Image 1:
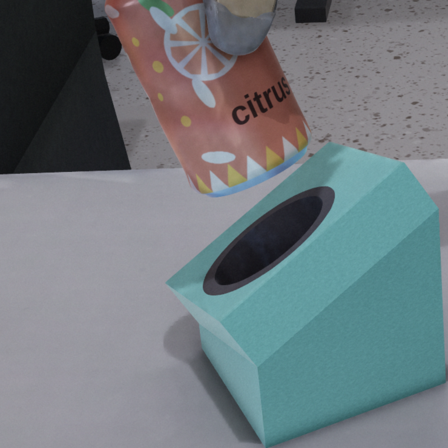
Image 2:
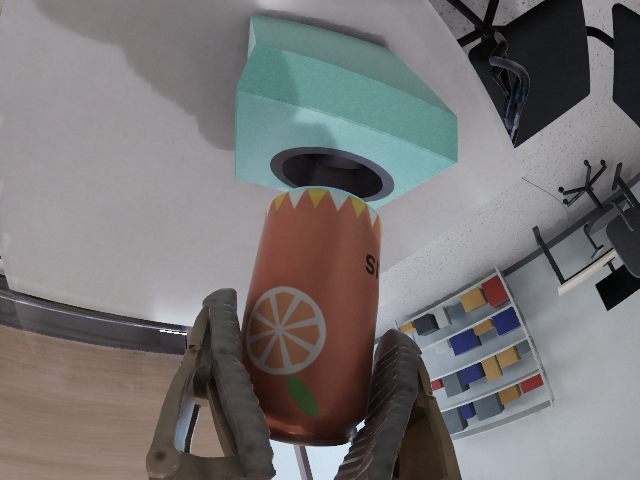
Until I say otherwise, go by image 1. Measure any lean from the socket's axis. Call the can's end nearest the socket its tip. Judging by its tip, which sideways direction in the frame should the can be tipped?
Right
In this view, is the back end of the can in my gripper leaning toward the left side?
No
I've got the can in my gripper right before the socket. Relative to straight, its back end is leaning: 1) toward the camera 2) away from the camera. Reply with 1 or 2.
2
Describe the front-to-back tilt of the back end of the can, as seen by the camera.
Leaning away from the camera
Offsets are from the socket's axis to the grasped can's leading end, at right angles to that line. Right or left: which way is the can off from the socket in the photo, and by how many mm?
Right, 17 mm
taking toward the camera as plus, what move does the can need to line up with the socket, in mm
+7 mm
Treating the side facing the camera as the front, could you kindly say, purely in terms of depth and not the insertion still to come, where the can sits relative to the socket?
Behind it
